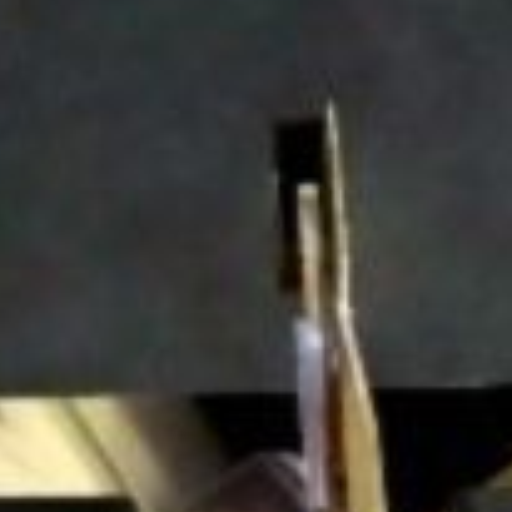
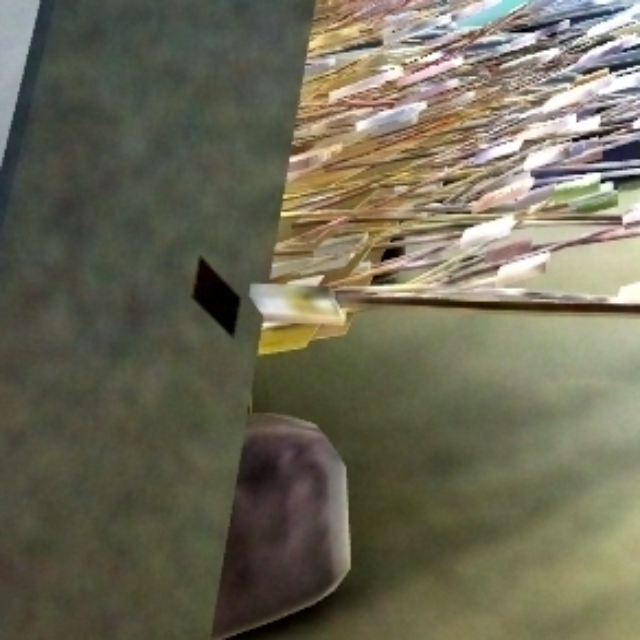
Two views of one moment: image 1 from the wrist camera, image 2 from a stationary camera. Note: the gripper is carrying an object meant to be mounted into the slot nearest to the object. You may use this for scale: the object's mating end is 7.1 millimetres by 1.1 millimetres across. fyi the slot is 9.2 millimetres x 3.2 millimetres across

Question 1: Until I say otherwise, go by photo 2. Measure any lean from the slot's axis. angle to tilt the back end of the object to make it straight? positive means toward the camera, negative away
+5°
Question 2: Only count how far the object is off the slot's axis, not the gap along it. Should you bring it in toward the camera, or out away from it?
In toward the camera
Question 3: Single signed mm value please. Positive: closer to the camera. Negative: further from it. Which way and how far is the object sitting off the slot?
-2.0
